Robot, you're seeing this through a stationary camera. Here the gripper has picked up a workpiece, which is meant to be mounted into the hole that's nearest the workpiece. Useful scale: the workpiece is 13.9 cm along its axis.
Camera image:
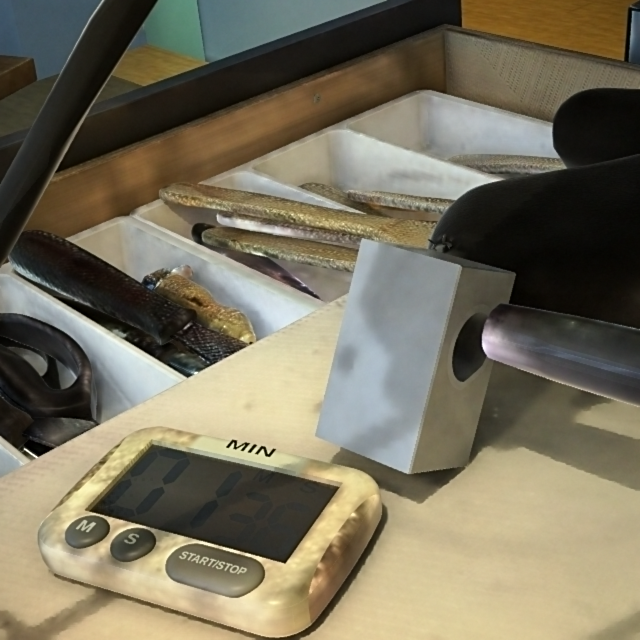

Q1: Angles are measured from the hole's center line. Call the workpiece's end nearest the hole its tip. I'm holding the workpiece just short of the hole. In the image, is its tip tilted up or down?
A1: Down
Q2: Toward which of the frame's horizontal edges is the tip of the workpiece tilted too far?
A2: Toward the bottom edge
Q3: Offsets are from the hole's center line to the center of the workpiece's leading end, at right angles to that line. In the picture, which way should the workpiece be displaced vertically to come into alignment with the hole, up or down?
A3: Down
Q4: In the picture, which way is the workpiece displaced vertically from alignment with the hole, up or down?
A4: Up
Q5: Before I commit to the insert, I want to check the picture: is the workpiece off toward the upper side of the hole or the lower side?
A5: It's off toward the upper side in the picture.
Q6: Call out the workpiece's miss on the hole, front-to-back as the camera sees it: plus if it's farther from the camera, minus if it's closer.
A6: -7 mm
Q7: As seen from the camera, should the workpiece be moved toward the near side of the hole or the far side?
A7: far
